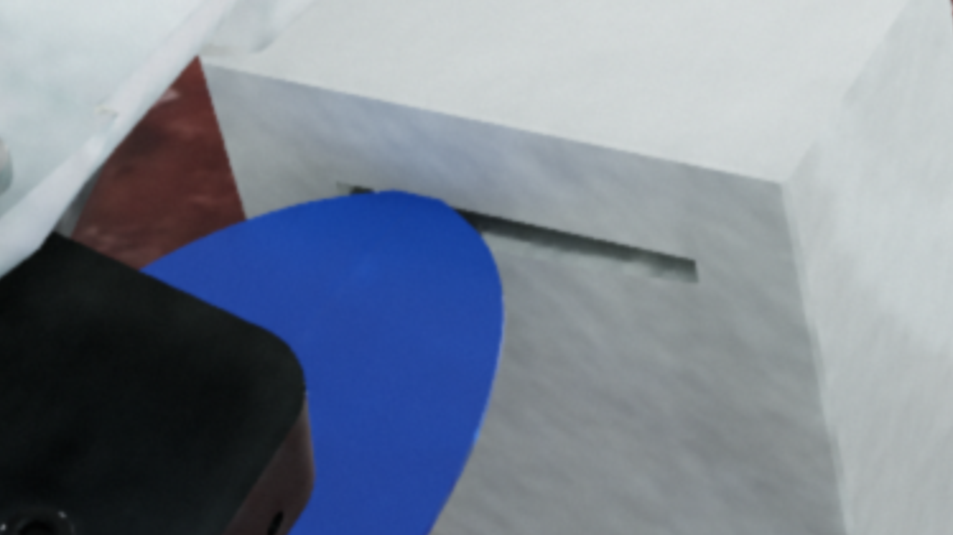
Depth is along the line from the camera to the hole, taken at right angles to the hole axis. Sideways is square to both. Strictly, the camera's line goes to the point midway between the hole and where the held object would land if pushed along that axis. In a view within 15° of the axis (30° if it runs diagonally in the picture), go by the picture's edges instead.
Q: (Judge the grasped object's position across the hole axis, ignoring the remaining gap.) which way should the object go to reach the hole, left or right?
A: right

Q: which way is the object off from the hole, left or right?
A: left

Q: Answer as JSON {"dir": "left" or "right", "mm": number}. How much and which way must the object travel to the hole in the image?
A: {"dir": "right", "mm": 11.3}

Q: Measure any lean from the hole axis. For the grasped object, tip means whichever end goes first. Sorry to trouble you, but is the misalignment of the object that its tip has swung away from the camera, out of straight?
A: Yes

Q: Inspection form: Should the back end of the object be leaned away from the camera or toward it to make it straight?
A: The back end should be leaned 4.9° away from the camera.

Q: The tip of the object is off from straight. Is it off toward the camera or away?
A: away

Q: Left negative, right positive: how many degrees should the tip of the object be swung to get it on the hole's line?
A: -2.9°
